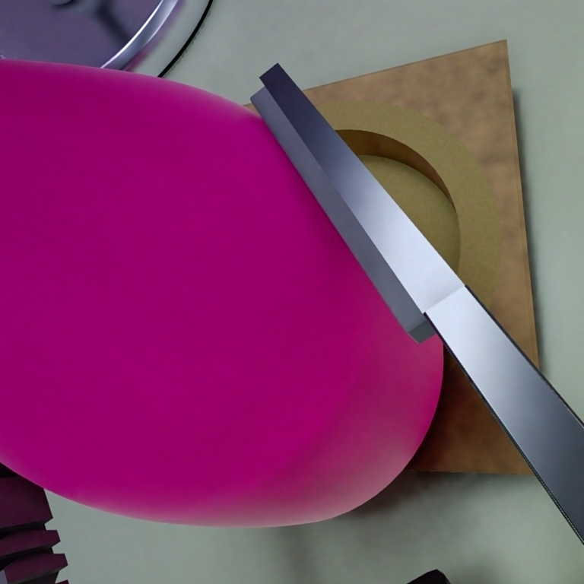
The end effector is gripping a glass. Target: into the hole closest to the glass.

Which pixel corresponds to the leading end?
(289,360)

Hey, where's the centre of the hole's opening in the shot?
(315,253)

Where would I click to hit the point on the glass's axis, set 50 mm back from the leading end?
(180,306)

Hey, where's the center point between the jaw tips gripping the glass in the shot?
(105,236)

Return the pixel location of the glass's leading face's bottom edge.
(287,524)

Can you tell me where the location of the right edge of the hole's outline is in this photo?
(459,230)

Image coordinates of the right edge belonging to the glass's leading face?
(443,346)

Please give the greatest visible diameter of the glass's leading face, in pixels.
308 px

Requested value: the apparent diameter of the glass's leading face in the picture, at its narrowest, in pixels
273 px

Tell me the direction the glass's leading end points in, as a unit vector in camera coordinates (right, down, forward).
[0.41, 0.31, 0.86]

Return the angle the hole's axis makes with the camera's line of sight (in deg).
30°

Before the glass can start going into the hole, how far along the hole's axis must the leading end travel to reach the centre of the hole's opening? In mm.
6.1 mm

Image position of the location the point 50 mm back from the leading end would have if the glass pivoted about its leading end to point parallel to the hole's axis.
(182,312)

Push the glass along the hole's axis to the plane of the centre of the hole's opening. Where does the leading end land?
(298,364)

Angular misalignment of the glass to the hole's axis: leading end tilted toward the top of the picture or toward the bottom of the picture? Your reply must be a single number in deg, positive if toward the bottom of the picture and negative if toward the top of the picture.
1

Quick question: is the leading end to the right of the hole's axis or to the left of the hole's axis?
Left

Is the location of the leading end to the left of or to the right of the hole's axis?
Left

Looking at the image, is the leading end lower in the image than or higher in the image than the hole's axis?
Lower

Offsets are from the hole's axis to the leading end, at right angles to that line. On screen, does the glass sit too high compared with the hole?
No
